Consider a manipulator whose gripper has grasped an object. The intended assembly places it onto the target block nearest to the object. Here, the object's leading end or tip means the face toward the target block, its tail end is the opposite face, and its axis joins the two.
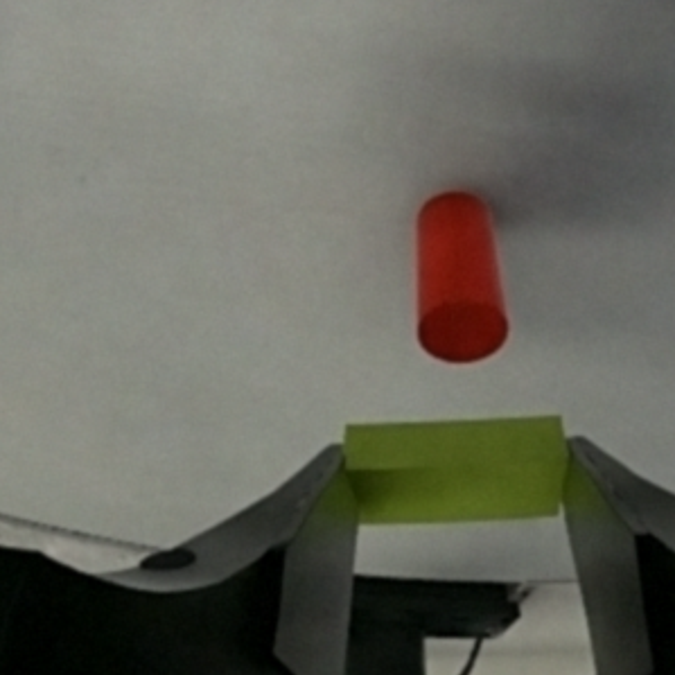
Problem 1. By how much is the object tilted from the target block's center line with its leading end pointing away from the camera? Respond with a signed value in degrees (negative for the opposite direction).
2

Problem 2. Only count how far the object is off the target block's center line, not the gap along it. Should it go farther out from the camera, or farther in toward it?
Farther in toward the camera, 10.5 mm.

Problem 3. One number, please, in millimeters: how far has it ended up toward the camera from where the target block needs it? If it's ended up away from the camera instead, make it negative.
-10.5 mm

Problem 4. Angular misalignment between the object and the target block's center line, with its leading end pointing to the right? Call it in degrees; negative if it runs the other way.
1
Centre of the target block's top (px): x=463, y=334
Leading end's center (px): x=455, y=451
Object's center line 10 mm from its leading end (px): x=456, y=486
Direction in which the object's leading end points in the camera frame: [-0.04, -0.68, 0.74]
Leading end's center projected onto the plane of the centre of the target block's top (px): x=449, y=361
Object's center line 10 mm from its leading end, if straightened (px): x=457, y=486
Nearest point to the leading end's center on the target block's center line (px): x=470, y=425
